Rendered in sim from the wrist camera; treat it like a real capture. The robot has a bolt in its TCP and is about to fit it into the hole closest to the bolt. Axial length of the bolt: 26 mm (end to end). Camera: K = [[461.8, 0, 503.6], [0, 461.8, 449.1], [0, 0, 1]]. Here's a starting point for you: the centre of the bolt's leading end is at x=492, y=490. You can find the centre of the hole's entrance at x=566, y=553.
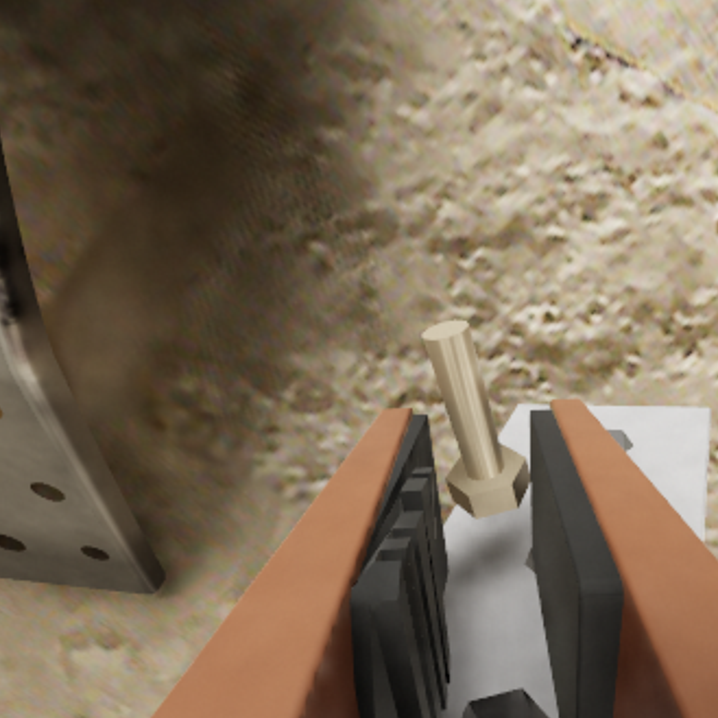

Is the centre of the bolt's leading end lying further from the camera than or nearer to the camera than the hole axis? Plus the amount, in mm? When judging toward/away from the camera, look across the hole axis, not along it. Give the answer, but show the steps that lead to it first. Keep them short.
Leading end at x=492, y=490, hole at x=566, y=553
Gap along the axis ≈ 15.9 mm
Pushed straight in, it lands at x=512, y=558
Its miss has a component of 7.6 px further from the camera
Scale that way ≈ 4.52 px/mm
Offset = 7.6 / 4.52 = 1.7 mm
So: further, 1.7 mm
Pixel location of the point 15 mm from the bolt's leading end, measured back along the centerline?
x=467, y=407
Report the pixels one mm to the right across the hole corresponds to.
5.9
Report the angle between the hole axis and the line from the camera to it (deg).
41°
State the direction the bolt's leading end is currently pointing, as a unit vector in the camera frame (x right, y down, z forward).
[0.21, 0.80, 0.56]
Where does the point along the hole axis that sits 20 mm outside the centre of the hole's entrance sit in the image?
x=548, y=461
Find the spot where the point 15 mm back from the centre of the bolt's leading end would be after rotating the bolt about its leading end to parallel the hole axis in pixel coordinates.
x=467, y=408
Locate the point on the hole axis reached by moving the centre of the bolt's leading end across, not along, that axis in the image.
x=552, y=483
